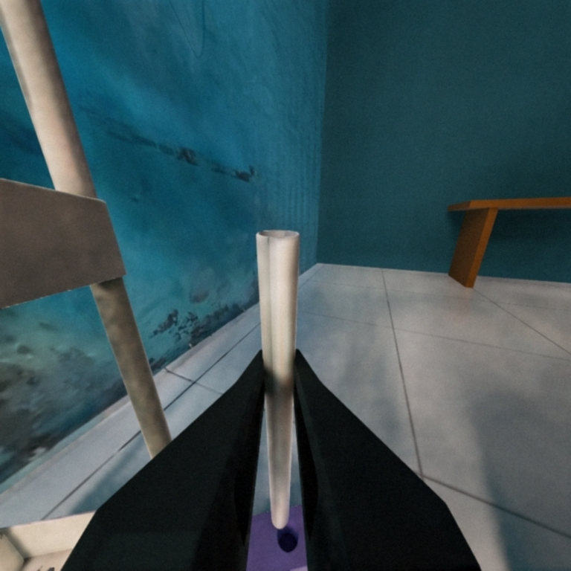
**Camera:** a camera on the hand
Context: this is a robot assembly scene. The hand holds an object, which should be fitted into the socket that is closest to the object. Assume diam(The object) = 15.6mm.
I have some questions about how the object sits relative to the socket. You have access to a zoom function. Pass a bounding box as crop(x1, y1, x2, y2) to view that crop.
crop(220, 450, 340, 570)
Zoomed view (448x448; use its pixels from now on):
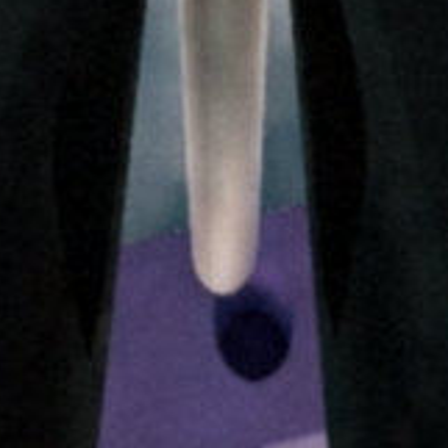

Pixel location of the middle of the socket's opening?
(253, 316)

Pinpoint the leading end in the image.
(224, 243)

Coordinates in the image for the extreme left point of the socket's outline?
(212, 317)

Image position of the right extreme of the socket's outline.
(294, 314)

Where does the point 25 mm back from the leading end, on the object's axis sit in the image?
(224, 198)

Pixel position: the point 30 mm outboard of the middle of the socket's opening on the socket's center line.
(253, 246)

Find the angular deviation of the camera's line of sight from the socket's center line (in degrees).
19

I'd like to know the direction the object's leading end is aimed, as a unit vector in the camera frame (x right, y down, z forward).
[-0.01, 0.91, 0.42]

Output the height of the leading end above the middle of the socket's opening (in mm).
24.9

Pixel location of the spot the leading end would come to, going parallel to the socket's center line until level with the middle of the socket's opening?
(225, 300)

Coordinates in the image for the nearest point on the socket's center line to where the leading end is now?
(253, 258)

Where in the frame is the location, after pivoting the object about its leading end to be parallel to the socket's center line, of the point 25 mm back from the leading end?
(223, 180)

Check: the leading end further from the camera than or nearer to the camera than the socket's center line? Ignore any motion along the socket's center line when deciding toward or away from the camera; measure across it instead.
Further

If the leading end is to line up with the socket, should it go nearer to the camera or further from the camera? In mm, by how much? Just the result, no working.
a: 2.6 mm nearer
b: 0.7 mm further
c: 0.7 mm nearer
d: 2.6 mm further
a

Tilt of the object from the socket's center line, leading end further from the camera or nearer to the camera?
Further

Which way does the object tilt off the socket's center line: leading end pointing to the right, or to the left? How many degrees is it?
1° left

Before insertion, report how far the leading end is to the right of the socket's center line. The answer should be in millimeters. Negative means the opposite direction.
-6.8

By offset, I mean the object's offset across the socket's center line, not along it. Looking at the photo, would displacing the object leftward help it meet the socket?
No
